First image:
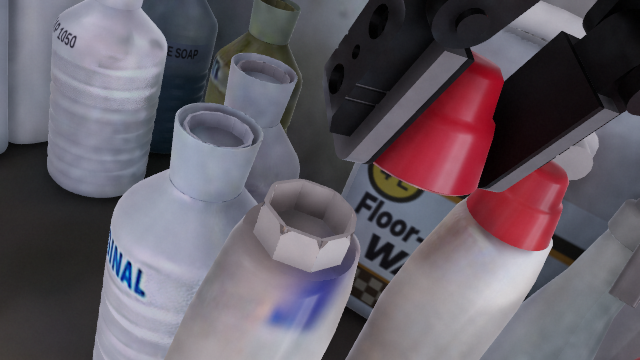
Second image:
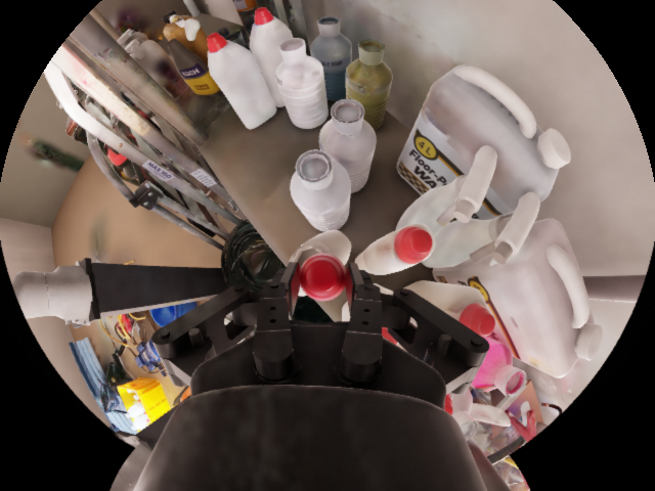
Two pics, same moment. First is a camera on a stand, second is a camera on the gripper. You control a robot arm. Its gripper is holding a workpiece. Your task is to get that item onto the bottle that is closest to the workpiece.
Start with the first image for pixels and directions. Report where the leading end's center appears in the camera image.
[411, 157]
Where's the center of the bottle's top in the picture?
[311, 207]
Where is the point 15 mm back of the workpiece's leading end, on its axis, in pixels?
[439, 104]
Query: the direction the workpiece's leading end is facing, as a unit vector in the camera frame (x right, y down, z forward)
[-0.36, 0.82, 0.45]
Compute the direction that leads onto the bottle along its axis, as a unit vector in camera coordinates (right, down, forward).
[-0.32, 0.79, 0.52]
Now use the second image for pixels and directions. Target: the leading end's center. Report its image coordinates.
[322, 277]
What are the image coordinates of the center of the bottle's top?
[309, 261]
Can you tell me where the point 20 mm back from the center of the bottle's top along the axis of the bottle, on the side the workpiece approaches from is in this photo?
[305, 260]
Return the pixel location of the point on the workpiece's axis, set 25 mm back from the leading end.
[321, 276]
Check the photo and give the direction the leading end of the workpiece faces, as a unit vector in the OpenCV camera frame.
[0.01, 0.15, 0.99]
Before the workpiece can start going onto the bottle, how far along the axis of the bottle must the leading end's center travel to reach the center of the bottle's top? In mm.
27.8 mm
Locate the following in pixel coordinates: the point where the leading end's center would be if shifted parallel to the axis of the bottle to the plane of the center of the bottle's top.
[326, 275]
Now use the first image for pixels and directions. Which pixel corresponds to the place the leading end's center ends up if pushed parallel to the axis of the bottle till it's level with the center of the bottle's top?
[370, 238]
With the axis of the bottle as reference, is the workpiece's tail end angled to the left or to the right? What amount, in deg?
Right, 1°
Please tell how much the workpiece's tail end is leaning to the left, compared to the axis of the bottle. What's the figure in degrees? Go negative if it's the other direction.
-1
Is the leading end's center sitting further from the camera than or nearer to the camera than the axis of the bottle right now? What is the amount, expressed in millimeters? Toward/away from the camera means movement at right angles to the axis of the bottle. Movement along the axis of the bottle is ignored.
Nearer, 1.7 mm
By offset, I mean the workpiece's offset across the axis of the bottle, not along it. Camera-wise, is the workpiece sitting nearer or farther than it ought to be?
nearer
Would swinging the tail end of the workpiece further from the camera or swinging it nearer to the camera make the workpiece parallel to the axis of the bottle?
Nearer
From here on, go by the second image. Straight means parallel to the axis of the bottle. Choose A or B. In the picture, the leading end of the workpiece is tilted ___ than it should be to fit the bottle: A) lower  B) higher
A
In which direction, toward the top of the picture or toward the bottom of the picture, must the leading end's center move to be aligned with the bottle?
Up
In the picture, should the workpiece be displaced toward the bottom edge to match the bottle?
No
